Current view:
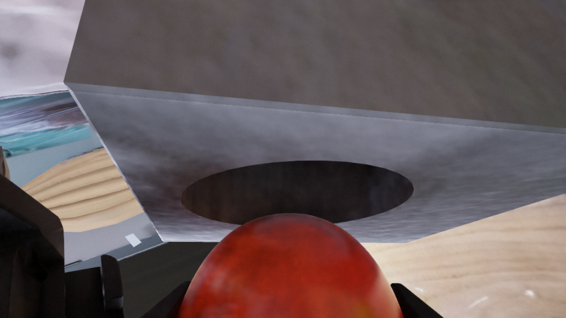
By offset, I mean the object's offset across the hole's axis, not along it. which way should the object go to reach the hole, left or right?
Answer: right

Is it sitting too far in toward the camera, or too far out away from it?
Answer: Too far out away from it

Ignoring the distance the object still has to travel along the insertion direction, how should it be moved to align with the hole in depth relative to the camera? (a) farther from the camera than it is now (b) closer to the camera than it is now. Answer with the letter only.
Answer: b

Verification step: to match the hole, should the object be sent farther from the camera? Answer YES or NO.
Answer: NO

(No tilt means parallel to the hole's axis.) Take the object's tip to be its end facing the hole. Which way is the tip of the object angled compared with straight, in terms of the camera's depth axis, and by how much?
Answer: Toward the camera, 5°
